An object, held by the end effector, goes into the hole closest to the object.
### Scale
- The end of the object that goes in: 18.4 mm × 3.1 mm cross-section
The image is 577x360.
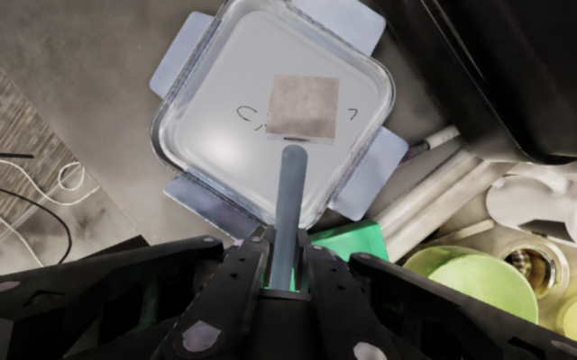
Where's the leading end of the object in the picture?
(296, 145)
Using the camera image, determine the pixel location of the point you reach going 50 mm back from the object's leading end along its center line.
(288, 216)
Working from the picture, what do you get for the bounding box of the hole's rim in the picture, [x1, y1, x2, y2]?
[283, 137, 310, 141]
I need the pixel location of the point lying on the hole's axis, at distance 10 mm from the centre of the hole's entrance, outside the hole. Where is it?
(295, 152)
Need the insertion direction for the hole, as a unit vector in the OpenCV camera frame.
[0.12, -0.97, 0.21]
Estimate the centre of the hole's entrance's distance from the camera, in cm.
14.6 cm
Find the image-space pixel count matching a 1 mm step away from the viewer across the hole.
0.6
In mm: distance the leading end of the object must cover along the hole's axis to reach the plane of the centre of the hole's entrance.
4.2 mm
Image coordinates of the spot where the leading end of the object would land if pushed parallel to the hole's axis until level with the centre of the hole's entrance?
(296, 139)
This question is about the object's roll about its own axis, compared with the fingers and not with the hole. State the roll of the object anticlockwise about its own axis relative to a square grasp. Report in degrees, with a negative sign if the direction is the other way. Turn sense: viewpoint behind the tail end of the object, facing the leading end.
-14
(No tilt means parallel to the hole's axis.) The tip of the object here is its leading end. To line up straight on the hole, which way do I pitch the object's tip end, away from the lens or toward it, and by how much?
Toward the lens, 5°
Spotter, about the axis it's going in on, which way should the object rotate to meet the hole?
Counterclockwise
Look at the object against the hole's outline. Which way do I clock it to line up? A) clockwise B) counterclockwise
B
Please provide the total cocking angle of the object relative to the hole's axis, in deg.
5 deg
